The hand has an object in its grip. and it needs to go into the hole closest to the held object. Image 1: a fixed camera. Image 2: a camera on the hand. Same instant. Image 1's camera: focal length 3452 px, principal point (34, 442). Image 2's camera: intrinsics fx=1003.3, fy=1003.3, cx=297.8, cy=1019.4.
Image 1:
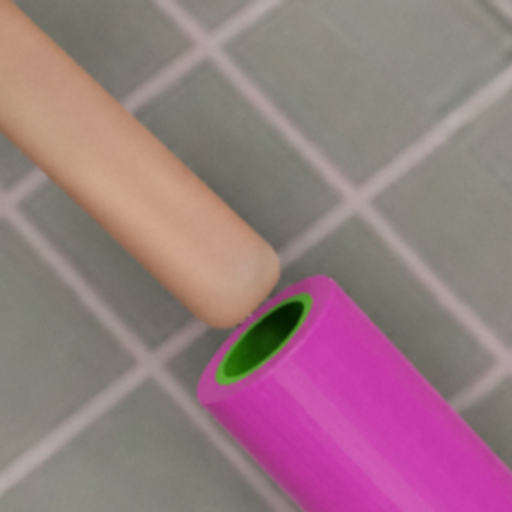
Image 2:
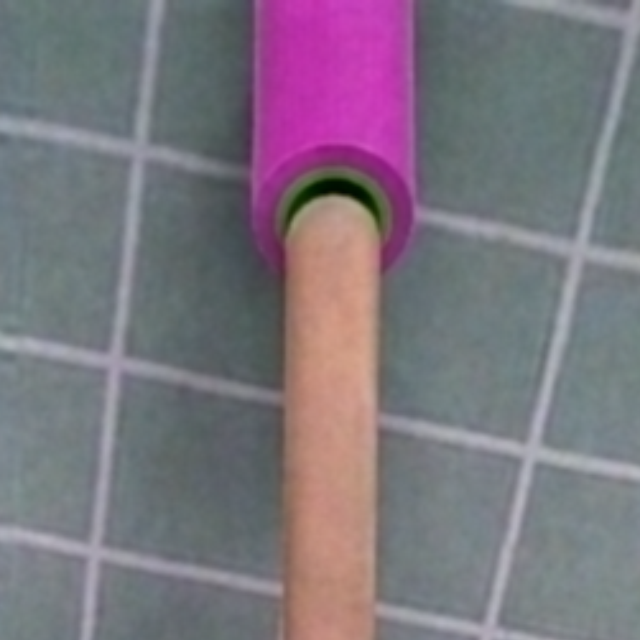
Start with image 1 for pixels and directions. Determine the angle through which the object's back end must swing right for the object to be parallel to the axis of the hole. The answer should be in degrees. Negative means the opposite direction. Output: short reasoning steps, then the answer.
Leading end at (255, 302)
30 mm back along its center line: (110, 166)
If it were straight, that would be at (122, 161)
The difference has a component of 12.1 px left
At about 6.75 px/mm, that's 12.1 / 6.75 = 1.8 mm
Its back end leans asin(1.8 / 30) = 3° that way, so its leading end points right
=> 3
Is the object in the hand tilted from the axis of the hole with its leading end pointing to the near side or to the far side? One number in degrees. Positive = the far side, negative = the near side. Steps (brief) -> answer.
If it were straight, the object would be seen about 73° from end-on
It's seen about 83° from end-on
Its back end leans 83 - 73 = 10° to the far side, so its leading end points to the near side
=> -10
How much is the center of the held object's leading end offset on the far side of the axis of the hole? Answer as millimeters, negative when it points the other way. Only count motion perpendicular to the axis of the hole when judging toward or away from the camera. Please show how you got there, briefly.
Image 1: leading end at (255, 302), hole at (263, 338)
Image 2: leading end at (333, 219), hole at (333, 223)
Let g be the gap along the axis, d the offset away from image 1's camera, and s the offset to the right in image 1
s ≈ 2.9 mm
In image 1 it looks 4.8 mm out along the axis: 0.95 g + 0.3 d = 4.8
In image 2 it looks -0.5 mm out along the axis: 0.69 g + 0.67 d - 0.28 s = -0.5
Solving: g = 7.3 mm, d = -7.0 mm
=> -7.0
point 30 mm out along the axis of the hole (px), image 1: (132, 200)
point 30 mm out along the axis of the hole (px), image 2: (333, 380)
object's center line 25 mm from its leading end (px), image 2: (331, 374)
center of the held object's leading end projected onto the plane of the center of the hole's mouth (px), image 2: (333, 181)
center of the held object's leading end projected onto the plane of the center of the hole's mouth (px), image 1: (286, 335)
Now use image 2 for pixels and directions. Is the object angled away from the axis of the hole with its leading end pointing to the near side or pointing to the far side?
near side
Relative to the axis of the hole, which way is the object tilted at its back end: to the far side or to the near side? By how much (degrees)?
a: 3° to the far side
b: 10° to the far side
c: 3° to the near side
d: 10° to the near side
b
